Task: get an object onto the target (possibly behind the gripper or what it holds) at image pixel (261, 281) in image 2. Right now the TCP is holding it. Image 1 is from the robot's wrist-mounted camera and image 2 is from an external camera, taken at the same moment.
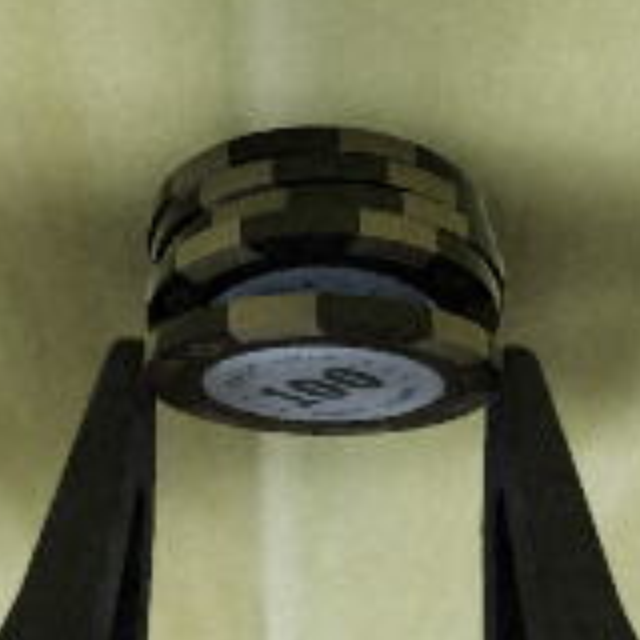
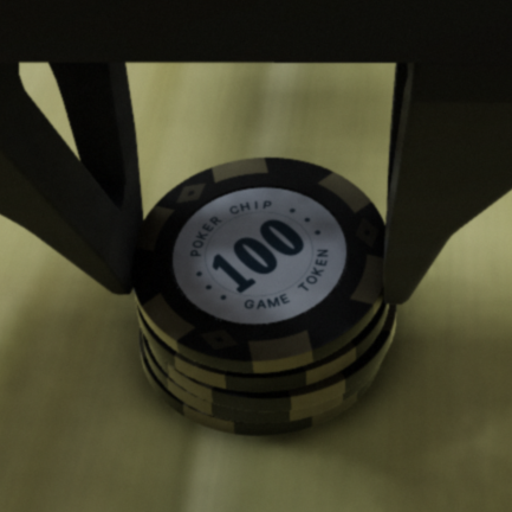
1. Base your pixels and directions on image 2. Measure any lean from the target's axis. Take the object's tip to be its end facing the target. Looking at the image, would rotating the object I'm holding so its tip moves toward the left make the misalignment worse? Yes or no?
No

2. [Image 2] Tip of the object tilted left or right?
Right

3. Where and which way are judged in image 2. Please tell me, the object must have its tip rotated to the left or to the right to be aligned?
To the left.

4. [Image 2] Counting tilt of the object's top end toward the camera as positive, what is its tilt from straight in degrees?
8°
